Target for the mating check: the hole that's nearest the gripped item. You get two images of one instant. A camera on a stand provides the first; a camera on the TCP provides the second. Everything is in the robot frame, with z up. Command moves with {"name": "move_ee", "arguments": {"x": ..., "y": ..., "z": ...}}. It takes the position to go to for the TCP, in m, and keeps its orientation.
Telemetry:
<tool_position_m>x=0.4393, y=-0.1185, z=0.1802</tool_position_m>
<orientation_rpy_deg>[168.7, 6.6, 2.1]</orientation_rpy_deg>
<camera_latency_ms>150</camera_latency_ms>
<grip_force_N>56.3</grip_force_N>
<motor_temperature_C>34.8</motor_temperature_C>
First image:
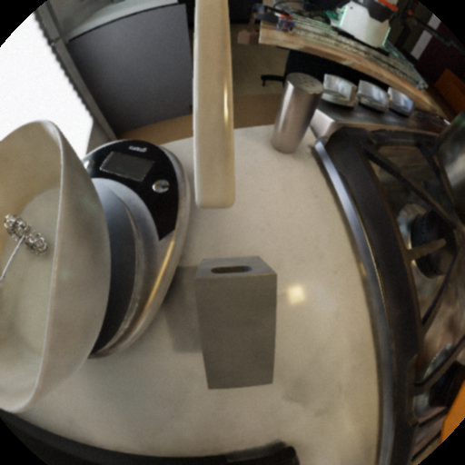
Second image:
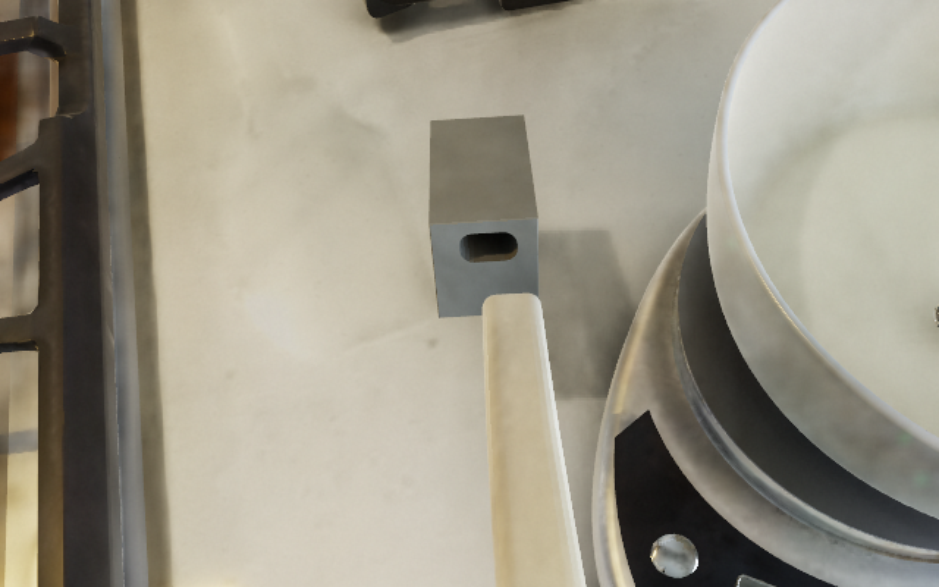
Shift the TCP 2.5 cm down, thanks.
{"name": "move_ee", "arguments": {"x": 0.4393, "y": -0.1185, "z": 0.1552}}
